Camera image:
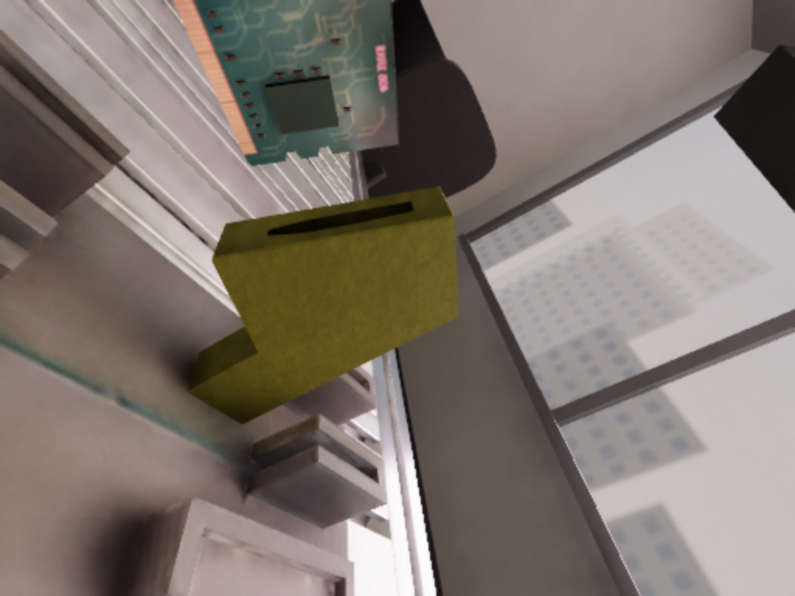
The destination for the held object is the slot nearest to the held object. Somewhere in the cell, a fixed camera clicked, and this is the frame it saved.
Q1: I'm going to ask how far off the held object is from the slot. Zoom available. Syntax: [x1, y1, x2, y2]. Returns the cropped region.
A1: [100, 0, 510, 410]
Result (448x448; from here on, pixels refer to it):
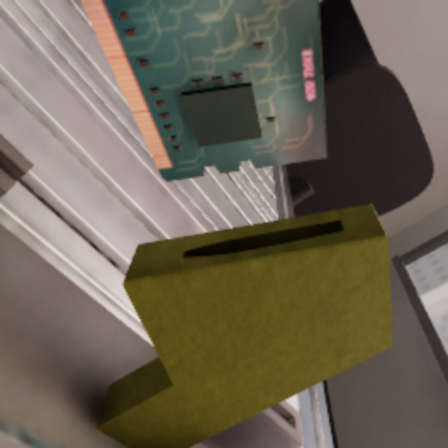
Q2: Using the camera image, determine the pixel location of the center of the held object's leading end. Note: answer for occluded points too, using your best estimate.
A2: (246, 167)
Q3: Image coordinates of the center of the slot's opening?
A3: (263, 240)
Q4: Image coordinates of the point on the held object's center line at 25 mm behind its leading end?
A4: (210, 22)
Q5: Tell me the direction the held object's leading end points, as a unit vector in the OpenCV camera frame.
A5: [0.05, 0.51, 0.86]
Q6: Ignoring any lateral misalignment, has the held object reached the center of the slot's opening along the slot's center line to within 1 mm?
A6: no
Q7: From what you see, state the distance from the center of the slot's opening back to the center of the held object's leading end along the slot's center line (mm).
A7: 15.1 mm
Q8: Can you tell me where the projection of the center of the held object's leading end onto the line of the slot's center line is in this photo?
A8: (246, 169)
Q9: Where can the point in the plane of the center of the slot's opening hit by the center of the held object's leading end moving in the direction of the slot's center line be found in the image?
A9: (263, 238)
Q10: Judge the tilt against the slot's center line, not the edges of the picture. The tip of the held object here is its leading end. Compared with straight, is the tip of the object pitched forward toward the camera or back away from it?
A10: The tip is pitched back away from the camera.
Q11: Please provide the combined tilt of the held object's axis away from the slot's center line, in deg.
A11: 19°
